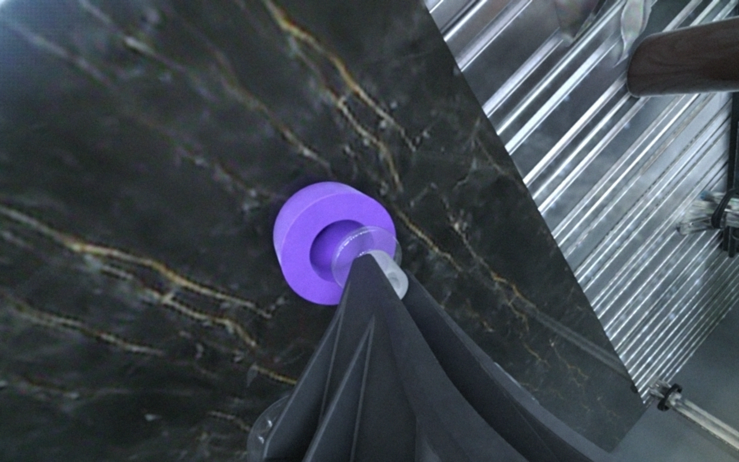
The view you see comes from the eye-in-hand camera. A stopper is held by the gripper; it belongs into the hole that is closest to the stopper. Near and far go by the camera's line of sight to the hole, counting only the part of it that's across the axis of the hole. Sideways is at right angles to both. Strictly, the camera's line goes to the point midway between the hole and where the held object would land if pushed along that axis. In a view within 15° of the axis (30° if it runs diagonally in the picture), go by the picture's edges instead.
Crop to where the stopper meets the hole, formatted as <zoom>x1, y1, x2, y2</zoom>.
<zoom>300, 170, 440, 310</zoom>
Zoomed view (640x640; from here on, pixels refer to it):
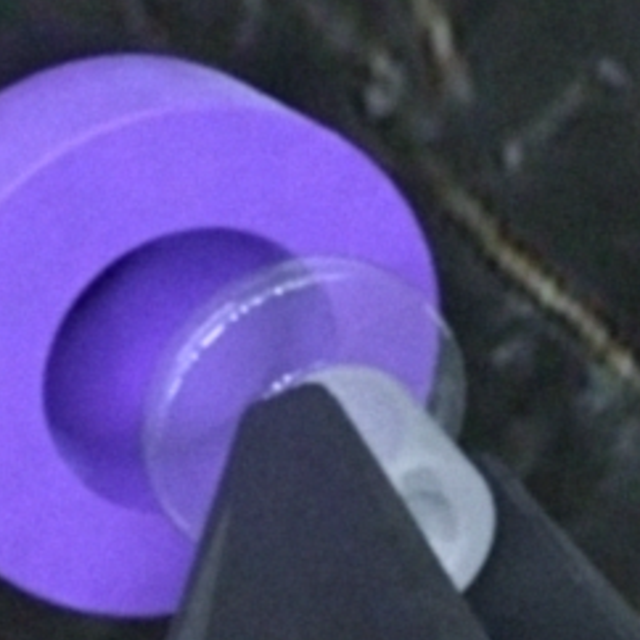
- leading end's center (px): (297, 405)
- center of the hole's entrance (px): (197, 375)
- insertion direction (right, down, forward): [-0.40, -0.32, 0.86]
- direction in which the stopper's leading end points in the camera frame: [-0.36, -0.35, 0.86]
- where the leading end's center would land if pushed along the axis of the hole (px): (245, 351)
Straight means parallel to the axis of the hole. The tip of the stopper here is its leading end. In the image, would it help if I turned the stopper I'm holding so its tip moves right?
No
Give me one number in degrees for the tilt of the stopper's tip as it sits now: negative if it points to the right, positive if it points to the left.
-3.1°
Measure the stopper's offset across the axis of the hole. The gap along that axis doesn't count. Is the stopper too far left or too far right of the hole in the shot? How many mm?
Right, 6.3 mm
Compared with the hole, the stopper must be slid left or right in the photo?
Left
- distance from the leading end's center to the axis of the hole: 6.6 mm
